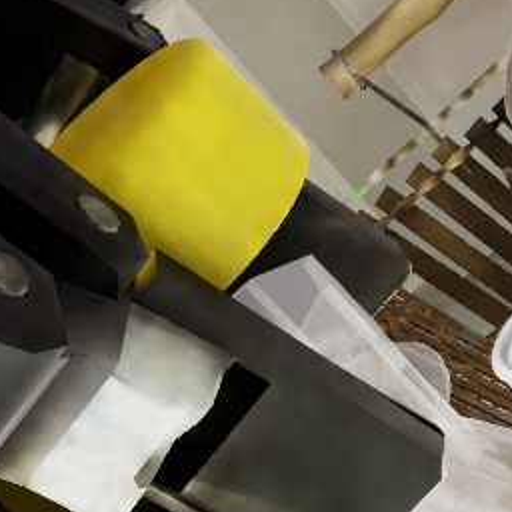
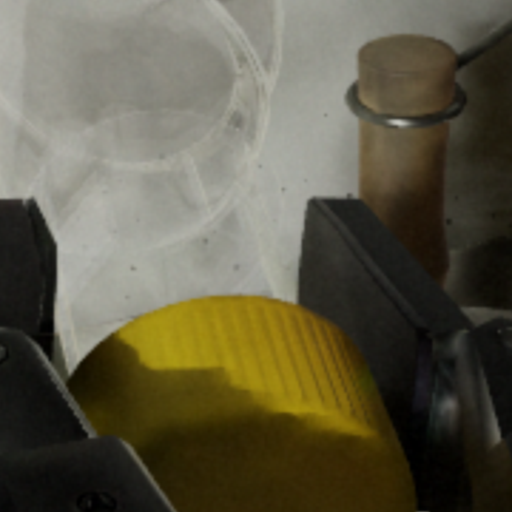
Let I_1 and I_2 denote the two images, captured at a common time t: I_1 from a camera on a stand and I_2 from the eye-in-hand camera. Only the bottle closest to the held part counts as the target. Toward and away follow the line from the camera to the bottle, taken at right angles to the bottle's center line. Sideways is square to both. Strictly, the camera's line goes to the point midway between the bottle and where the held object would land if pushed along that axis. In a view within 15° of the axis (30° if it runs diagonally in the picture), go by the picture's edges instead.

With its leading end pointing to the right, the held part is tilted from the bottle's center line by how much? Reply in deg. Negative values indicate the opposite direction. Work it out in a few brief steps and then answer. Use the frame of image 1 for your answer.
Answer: Leading end at (191, 252)
10 mm back along its center line: (128, 189)
If it were straight, that would be at (129, 188)
The difference has a component of 1.4 px to the left
At about 9.28 px/mm, that's 1.4 / 9.28 = 0.2 mm
Its tail end leans asin(0.2 / 10) = 1° that way, so its leading end points to the right
=> 1
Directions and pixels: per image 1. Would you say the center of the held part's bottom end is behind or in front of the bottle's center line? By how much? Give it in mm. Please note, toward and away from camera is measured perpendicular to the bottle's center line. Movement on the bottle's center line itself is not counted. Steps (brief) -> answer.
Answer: Image 1: leading end at (191, 252), bottle at (230, 349)
Image 2: leading end at (213, 418), bottle at (178, 321)
Let g be the gap along the axis, d the offset away from image 1's camera, and s the offset to the right in image 1
s ≈ 4.5 mm
In image 1 it looks 10.6 mm out along the axis: 0.94 g + 0.35 d - 0.01 s = 10.6
In image 2 it looks 0.8 mm across the axis (right is positive): 1.0 d + 0.08 s = 0.8
Solving: g = 11.2 mm, d = 0.4 mm
=> 0.4 mm behind
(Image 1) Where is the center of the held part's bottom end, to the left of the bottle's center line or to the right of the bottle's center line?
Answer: right
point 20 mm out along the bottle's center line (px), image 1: (107, 226)
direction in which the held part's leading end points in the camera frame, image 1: [0.66, 0.65, 0.37]
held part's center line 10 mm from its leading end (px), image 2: (233, 489)
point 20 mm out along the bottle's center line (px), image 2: (214, 454)
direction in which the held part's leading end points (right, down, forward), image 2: [-0.05, -0.49, 0.87]
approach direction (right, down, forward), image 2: [-0.05, -0.51, 0.86]
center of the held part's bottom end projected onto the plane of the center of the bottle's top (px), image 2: (193, 347)
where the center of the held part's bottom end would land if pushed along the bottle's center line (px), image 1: (258, 319)
